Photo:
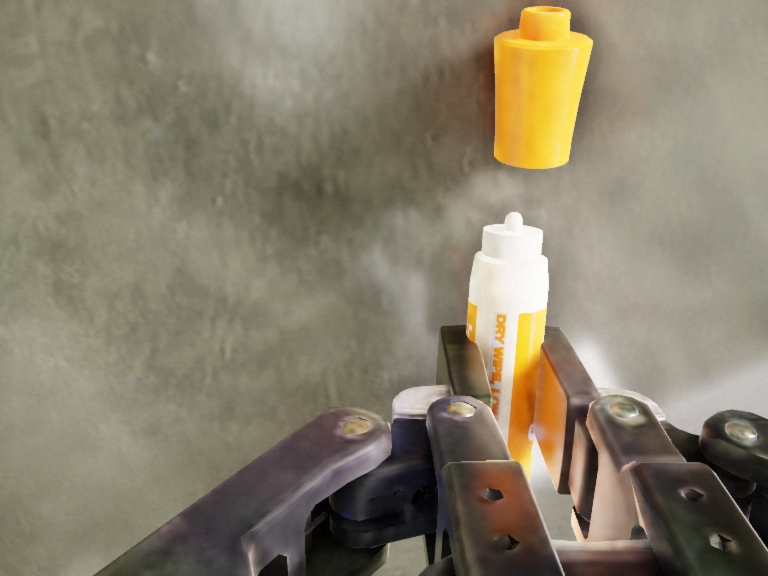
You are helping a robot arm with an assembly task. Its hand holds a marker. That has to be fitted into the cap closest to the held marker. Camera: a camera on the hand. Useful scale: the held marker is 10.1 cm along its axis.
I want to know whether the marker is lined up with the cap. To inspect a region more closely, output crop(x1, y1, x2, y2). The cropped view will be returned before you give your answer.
crop(330, 140, 650, 460)
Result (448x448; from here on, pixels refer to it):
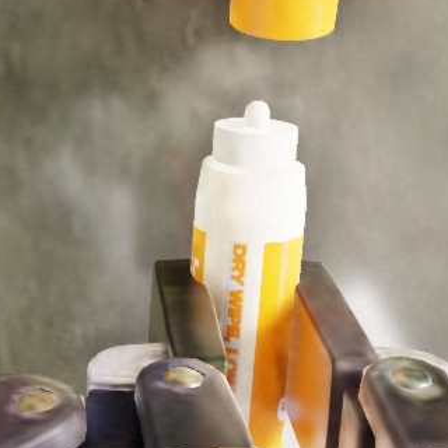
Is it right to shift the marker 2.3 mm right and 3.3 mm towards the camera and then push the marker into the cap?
Not yet. That move goes the wrong way. Swing the marker's tail end 13° away from the camera, pivoting on its leading end. Shift the marker 2.3 mm right and 3.3 mm away from the camera. Then push it straight in.
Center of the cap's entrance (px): [281, 22]
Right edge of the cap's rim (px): [329, 25]
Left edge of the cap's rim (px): [234, 19]
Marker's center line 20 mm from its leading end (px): [248, 225]
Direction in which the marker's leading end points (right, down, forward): [0.03, -0.96, -0.29]
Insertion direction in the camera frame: [0.00, -0.87, -0.50]
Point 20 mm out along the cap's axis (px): [268, 142]
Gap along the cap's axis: 11.5 mm
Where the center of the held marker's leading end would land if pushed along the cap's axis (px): [265, 28]
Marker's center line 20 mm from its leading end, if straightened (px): [247, 214]
